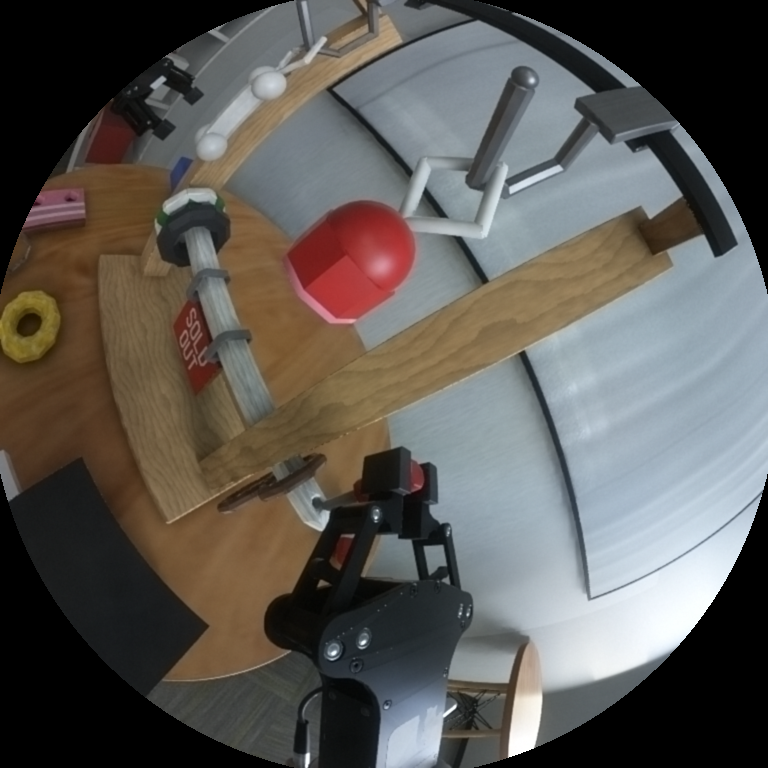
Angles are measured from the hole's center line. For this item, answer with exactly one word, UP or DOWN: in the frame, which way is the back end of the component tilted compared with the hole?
UP
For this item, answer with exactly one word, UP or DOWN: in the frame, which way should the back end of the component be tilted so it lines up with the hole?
DOWN
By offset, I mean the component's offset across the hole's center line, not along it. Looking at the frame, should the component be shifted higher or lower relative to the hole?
Higher
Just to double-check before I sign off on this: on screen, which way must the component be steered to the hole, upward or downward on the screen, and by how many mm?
Upward, 3 mm
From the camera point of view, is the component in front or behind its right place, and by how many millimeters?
In front, 2 mm
